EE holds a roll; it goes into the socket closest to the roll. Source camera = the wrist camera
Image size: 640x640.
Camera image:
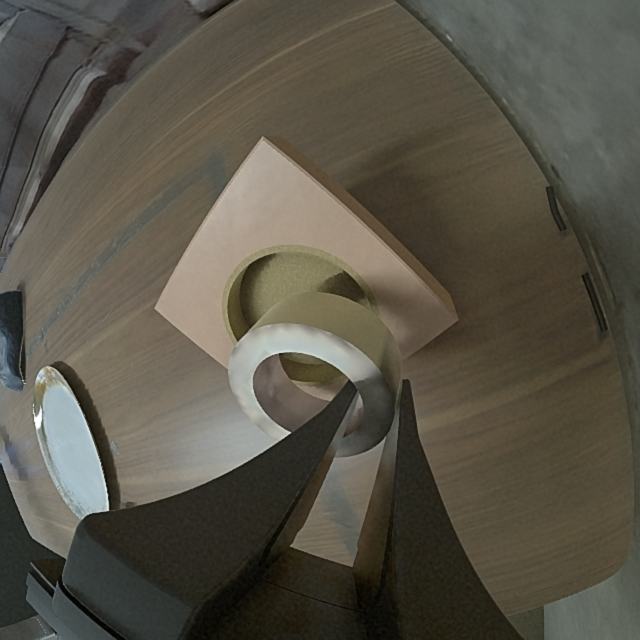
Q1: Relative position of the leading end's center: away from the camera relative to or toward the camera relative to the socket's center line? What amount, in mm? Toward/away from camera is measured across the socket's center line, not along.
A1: 4.5 mm away
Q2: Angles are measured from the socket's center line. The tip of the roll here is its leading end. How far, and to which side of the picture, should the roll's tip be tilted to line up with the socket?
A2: 8° to the left
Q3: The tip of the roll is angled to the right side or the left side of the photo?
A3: It is angled to the right side.
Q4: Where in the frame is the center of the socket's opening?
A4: (297, 324)
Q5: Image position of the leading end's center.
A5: (325, 363)
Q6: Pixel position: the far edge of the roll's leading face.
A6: (305, 409)
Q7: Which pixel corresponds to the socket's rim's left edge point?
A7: (227, 298)
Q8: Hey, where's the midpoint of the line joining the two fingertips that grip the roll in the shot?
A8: (382, 376)
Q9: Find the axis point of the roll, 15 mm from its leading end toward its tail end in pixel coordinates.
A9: (314, 383)
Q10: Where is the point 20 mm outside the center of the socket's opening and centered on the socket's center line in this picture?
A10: (285, 348)
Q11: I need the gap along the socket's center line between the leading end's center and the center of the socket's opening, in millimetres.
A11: 14.6
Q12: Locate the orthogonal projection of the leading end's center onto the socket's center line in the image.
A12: (289, 341)
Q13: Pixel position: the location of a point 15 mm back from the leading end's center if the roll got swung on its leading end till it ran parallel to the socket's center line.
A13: (319, 385)
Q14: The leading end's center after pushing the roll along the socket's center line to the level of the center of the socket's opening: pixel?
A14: (330, 344)
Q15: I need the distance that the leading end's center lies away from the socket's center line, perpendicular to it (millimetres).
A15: 19.1
